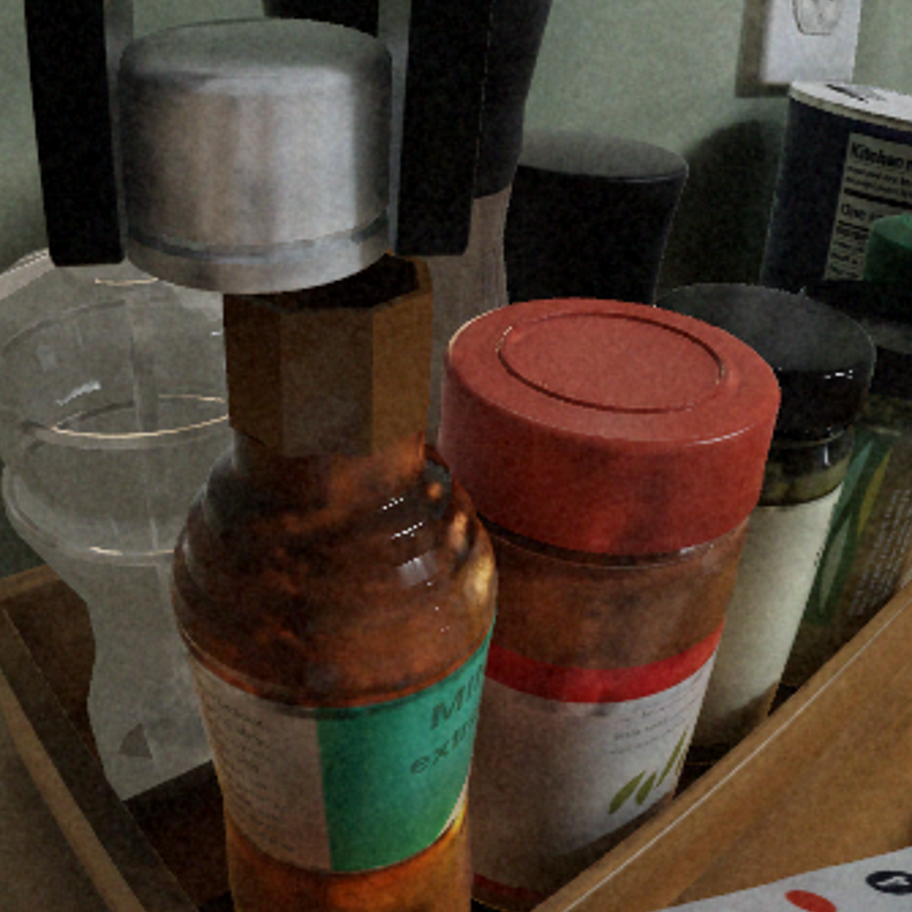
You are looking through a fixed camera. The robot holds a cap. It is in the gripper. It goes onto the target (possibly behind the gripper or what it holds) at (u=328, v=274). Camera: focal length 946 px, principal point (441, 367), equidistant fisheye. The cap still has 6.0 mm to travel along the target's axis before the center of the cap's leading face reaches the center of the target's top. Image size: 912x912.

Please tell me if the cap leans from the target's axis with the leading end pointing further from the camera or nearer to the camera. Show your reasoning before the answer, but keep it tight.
If it were straight, the cap would be seen about 72° from end-on
It's seen about 65° from end-on
Its back end leans 72 - 65 = 7° nearer to the camera, so its leading end points further from the camera
Final answer: Further

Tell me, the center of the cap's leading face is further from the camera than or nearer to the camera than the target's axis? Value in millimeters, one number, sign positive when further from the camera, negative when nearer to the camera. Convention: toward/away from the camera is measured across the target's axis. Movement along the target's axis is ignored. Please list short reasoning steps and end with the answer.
Leading end at (255, 228), target at (328, 274)
Gap along the axis ≈ 6.0 mm
Pushed straight on, it lands at (257, 281)
Its miss has a component of 4.8 px nearer to the camera
Scale that way ≈ 3.21 px/mm
Offset = 4.8 / 3.21 = 1.5 mm
Final answer: -1.5

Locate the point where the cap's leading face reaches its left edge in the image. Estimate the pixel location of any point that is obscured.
(119, 231)

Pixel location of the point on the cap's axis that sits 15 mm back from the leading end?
(255, 93)

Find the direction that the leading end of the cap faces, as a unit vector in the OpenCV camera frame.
[-0.08, 0.84, 0.54]

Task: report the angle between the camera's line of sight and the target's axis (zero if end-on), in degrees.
70

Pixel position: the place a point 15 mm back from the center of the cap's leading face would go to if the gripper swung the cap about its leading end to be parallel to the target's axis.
(253, 89)
